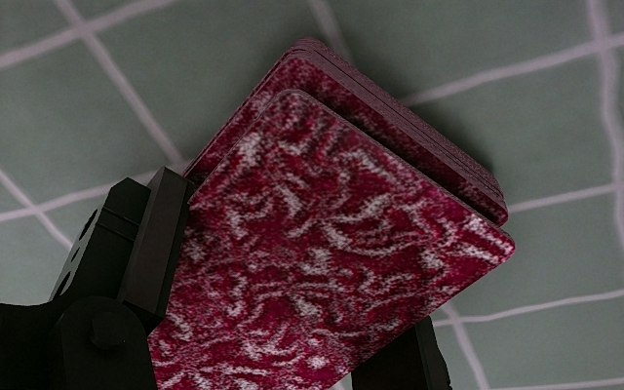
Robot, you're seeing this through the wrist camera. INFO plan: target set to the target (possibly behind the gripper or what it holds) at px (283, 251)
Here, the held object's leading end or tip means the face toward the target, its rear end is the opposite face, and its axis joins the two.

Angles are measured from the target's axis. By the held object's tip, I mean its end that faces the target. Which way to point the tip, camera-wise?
Toward the camera.
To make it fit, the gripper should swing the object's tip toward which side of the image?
Right
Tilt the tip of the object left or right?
Right
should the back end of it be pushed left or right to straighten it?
left
